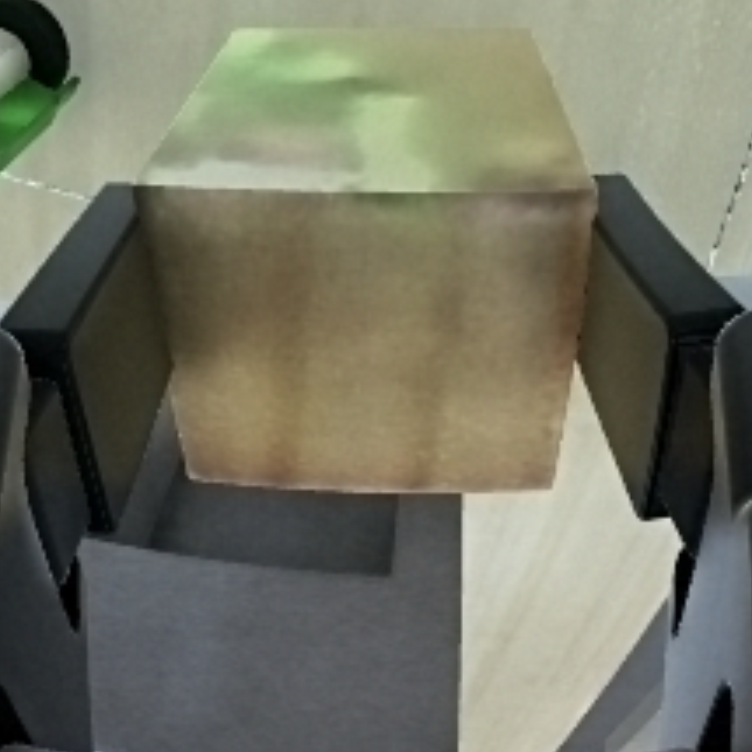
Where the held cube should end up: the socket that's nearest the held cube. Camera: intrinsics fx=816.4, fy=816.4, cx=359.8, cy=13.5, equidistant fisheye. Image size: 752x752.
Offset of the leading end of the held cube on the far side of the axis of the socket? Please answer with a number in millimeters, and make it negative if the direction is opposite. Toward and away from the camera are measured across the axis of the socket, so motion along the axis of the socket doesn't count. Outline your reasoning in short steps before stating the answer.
Leading end at (378, 367), socket at (261, 445)
Gap along the axis ≈ 23.6 mm
Pushed straight in, it lands at (379, 467)
Its miss has a component of 28.8 px toward the camera
Scale that way ≈ 4.08 px/mm
Offset = 28.8 / 4.08 = 7.1 mm
Final answer: -7.1

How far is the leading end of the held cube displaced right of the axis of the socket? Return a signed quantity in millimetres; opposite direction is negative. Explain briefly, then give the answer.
Leading end at (378, 367), socket at (261, 445)
Gap along the axis ≈ 23.6 mm
Pushed straight in, it lands at (379, 467)
Its miss has a component of 115.4 px right
Scale that way ≈ 5.83 px/mm
Offset = 115.4 / 5.83 = 19.8 mm
Final answer: 19.8

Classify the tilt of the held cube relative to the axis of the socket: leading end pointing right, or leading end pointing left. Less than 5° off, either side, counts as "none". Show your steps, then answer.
Leading end at (378, 367)
30 mm back along its center line: (375, 201)
If it were straight, that would be at (376, 199)
The difference has a component of 1.5 px left
At about 7.4 px/mm, that's 1.5 / 7.4 = 0.2 mm
Its tail end leans asin(0.2 / 30) = 0° that way
Final answer: none

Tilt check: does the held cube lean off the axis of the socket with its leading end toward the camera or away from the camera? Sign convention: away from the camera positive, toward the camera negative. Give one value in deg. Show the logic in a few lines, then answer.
Leading end at (378, 367)
30 mm back along its center line: (375, 201)
If it were straight, that would be at (376, 199)
The difference has a component of 1.4 px toward the camera
At about 3.67 px/mm, that's 1.4 / 3.67 = 0.4 mm
Its tail end leans asin(0.4 / 30) = 1° that way, so its leading end points away from the camera
Final answer: 1

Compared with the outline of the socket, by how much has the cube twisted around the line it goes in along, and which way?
Anticlockwise, 2°.

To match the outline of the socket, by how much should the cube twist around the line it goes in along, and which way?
Clockwise, 2°.

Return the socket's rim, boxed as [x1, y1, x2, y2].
[81, 342, 409, 576]

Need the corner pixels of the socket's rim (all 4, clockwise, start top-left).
(171, 342), (409, 359), (391, 576), (81, 536)

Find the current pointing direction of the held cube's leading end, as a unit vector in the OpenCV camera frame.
[0.02, 0.96, 0.29]

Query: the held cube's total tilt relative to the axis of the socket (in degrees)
1°
